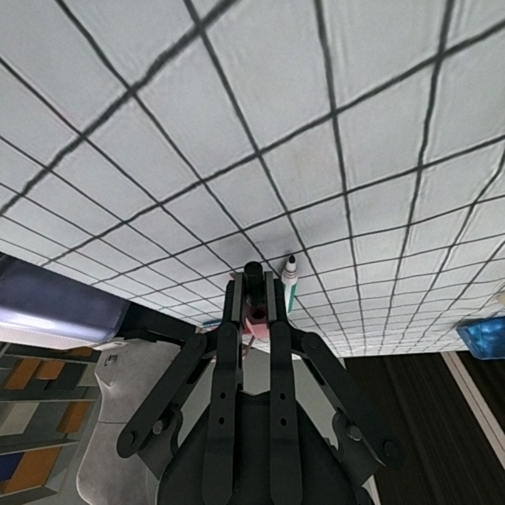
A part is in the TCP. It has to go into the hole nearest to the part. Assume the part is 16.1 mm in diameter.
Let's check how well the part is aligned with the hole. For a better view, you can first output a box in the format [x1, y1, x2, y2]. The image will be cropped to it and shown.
[200, 250, 300, 350]
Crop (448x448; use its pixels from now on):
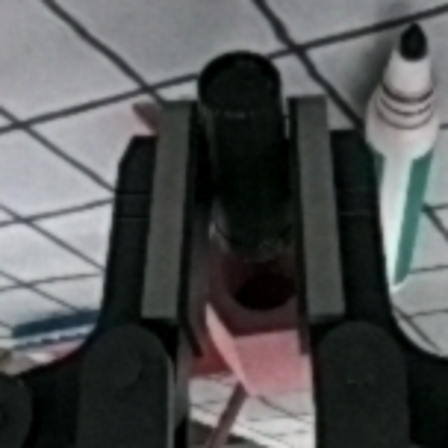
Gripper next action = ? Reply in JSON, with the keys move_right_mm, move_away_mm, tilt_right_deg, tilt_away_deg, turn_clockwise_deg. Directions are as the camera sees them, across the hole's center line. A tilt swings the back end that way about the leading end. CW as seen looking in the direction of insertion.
{"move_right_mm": -0.3, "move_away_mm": -2.7, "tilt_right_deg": -2, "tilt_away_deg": -7, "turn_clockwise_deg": 0}
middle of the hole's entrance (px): x=262, y=269
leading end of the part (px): x=255, y=225
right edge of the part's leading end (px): x=296, y=218
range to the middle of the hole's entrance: 17.9 cm
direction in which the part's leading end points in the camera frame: [0.08, 0.71, 0.70]
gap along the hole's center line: 17 mm
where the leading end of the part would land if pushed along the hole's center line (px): x=261, y=256
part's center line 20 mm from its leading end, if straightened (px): x=247, y=179
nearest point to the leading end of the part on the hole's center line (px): x=256, y=238
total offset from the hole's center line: 3 mm
